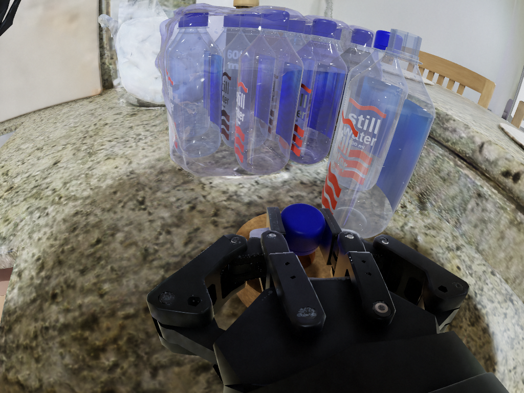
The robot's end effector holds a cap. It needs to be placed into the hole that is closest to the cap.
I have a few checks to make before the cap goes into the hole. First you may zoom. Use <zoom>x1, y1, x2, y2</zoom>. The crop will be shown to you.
<zoom>270, 200, 370, 300</zoom>
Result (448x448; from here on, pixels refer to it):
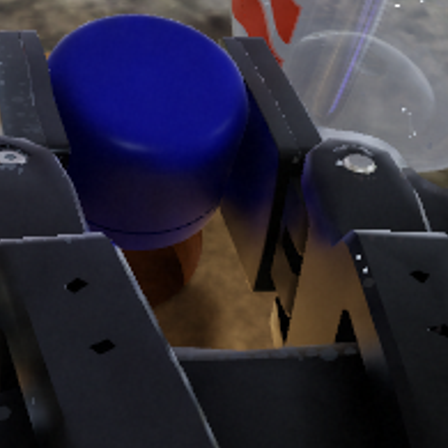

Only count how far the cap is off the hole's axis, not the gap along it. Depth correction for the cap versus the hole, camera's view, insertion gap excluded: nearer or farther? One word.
nearer

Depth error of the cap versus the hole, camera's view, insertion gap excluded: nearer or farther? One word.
farther

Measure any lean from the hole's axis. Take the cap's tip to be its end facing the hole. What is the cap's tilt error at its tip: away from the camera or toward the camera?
The tip is off by 2.8° away from the camera.

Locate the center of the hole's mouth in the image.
[92, 224]

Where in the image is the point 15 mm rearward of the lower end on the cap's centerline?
[143, 102]

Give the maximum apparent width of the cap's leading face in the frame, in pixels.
196 px

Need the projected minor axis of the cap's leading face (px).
147 px

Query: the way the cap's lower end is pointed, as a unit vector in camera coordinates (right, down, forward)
[-0.06, 0.76, 0.65]

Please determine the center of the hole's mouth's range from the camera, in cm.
17.1 cm

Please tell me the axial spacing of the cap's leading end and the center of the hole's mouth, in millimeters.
8.2 mm

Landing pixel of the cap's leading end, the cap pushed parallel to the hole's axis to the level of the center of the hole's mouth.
[116, 208]

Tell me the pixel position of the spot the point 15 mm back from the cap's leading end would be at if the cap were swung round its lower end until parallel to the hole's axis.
[146, 99]

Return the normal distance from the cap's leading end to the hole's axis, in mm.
5.2 mm

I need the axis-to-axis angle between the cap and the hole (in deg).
3.0 degrees
